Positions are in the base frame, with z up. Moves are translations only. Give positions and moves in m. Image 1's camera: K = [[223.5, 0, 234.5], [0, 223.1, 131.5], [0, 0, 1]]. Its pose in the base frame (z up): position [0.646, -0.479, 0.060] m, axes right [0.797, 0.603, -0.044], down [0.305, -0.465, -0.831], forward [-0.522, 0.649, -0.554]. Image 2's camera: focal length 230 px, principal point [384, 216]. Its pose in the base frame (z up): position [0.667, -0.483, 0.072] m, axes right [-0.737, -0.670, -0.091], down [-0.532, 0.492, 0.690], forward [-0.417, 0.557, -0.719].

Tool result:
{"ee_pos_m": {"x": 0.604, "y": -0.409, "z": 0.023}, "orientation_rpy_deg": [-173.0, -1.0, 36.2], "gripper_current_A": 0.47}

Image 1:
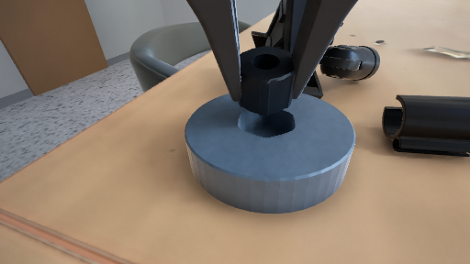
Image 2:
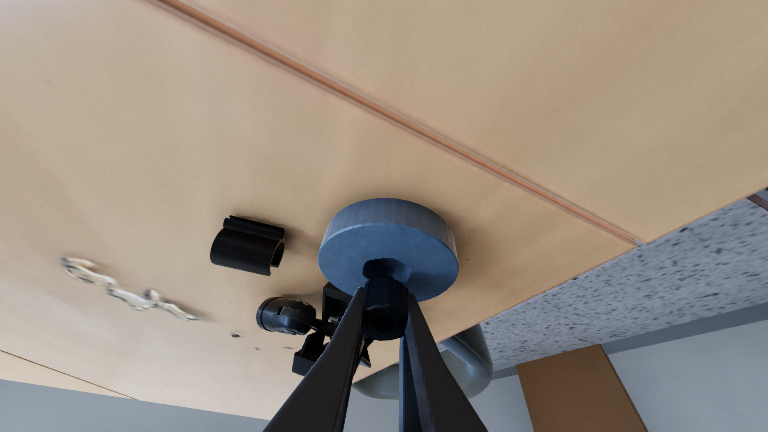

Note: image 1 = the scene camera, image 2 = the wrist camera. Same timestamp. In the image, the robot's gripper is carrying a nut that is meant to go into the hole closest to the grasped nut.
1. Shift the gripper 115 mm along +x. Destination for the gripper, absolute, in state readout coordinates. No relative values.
{"x": 0.719, "y": -0.409, "z": 0.023}
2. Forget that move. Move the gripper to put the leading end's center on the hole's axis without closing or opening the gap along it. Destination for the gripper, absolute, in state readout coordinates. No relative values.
{"x": 0.607, "y": -0.412, "z": 0.023}
